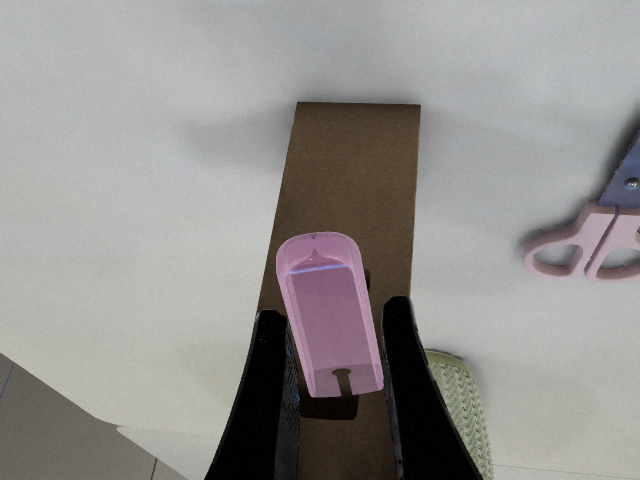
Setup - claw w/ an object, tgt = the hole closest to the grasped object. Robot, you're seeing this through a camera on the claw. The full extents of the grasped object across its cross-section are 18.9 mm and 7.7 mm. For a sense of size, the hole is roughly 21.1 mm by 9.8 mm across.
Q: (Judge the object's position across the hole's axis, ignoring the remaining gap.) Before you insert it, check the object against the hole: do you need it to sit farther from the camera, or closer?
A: Closer
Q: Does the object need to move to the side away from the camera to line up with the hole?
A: No
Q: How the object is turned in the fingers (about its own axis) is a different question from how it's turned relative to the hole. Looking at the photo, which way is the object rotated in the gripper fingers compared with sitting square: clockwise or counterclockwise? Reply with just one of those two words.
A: counterclockwise
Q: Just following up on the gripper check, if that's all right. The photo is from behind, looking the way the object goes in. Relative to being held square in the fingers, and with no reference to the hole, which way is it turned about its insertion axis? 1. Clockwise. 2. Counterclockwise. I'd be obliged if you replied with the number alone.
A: 2
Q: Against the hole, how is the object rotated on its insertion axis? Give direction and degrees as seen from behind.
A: Anticlockwise 12°
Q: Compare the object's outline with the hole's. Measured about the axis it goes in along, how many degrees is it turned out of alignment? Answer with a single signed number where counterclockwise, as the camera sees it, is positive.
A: +12 degrees
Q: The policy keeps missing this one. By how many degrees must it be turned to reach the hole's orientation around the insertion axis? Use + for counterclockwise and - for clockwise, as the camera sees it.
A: -12°
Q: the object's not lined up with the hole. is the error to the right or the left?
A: to the right
